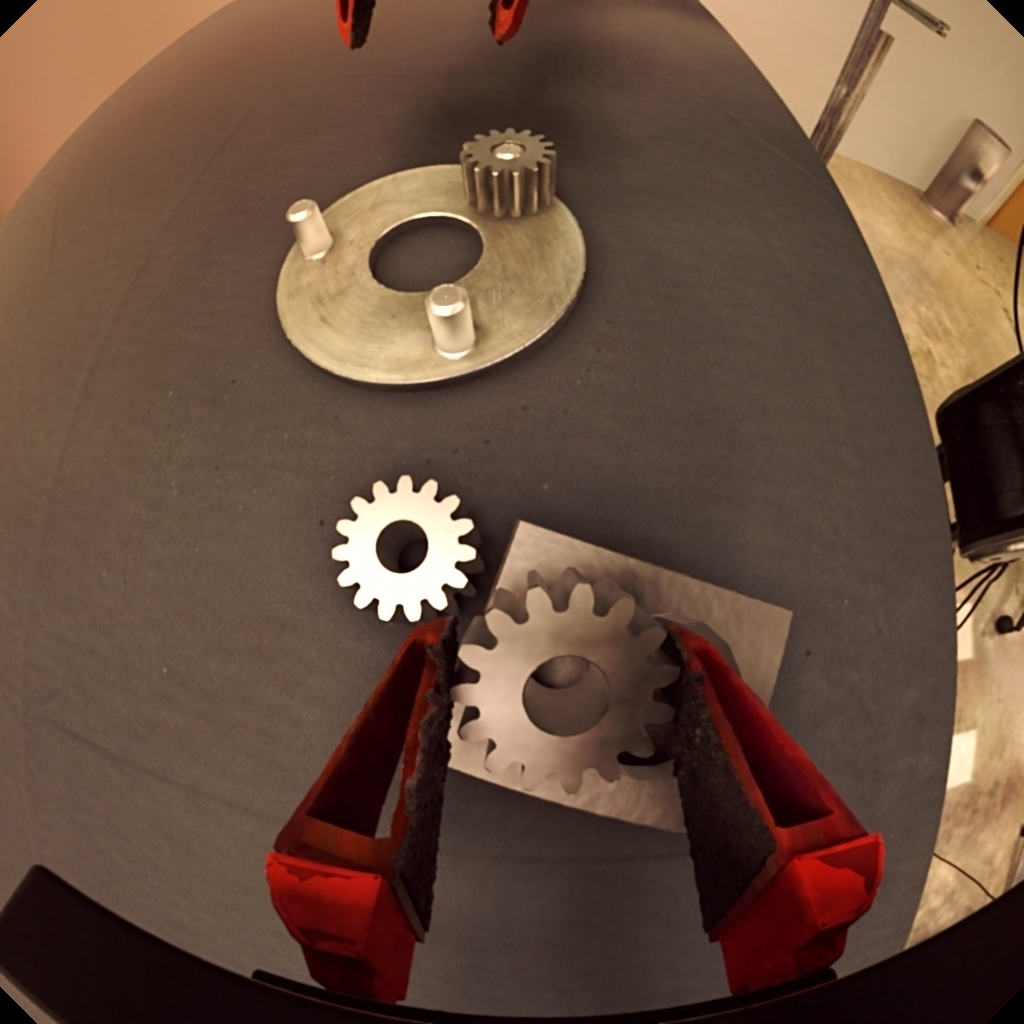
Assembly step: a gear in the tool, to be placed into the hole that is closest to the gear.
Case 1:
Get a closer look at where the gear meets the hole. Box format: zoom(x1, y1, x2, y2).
zoom(240, 360, 860, 980)
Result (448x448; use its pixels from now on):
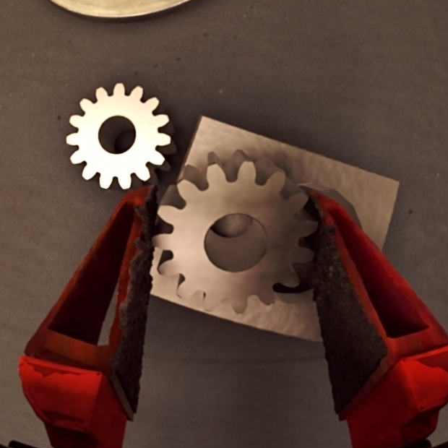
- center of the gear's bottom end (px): (229, 215)
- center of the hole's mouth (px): (306, 244)
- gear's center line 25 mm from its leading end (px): (236, 243)
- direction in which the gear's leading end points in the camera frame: [0.03, 0.01, 1.00]
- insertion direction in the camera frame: [0.02, 0.26, 0.96]
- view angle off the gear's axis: 16.9 degrees
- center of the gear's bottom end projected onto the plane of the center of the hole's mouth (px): (228, 214)
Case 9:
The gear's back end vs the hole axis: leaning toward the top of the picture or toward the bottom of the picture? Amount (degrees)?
down, 14.5 degrees
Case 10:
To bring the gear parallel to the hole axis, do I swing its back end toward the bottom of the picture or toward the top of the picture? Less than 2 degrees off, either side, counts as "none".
up
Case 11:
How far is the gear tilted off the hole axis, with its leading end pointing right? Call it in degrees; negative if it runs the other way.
0.5
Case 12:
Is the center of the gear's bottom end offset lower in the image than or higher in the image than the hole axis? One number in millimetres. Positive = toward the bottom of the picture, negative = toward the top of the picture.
-11.7
